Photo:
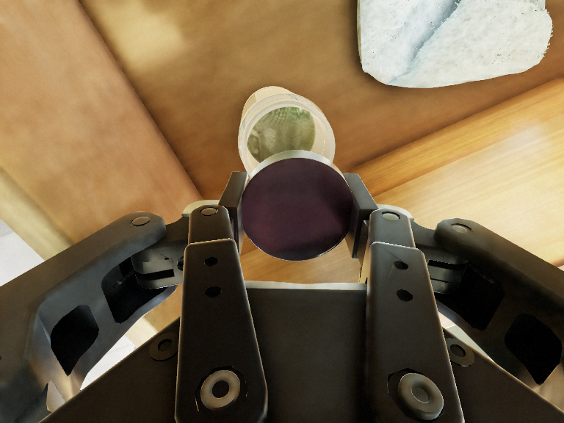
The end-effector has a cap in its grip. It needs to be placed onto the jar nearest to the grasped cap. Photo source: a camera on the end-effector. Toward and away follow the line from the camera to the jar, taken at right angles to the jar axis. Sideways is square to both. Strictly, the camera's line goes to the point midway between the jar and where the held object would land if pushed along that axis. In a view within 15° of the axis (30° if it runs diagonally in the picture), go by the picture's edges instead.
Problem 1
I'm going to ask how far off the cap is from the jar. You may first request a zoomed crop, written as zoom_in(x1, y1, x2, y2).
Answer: zoom_in(170, 80, 460, 370)
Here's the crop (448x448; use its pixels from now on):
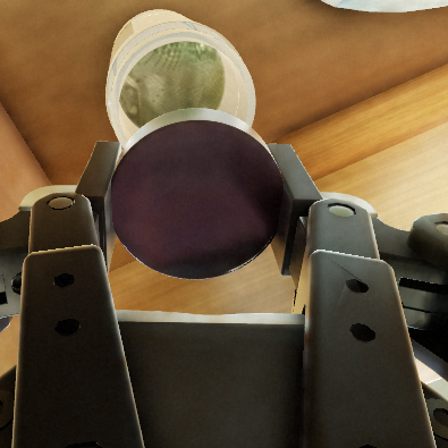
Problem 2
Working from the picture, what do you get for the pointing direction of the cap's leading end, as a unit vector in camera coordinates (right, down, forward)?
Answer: [0.01, -0.44, 0.90]
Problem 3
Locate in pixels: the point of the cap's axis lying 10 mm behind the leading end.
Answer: [196, 204]
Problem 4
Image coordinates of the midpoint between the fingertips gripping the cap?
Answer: [192, 171]
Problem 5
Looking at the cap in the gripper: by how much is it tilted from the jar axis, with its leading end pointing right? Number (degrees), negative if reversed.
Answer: 6
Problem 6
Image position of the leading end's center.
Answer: [194, 188]
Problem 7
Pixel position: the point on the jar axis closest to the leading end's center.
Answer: [187, 116]
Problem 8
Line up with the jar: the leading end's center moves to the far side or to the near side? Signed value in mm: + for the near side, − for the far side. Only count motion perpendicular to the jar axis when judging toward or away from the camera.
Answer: 19.3
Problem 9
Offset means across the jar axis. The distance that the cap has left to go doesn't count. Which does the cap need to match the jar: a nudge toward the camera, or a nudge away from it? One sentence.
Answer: It needs a nudge toward the camera.
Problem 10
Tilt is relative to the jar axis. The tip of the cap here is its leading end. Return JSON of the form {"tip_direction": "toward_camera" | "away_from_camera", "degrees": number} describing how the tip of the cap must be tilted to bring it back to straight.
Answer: {"tip_direction": "toward_camera", "degrees": 3}
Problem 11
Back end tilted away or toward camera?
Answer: toward
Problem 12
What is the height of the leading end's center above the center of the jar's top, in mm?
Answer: 5.8 mm
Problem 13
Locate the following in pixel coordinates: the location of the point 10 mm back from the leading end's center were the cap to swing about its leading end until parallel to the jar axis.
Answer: [201, 204]
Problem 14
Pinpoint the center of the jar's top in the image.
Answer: [184, 110]
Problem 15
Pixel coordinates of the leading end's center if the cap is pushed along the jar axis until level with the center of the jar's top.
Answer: [191, 179]
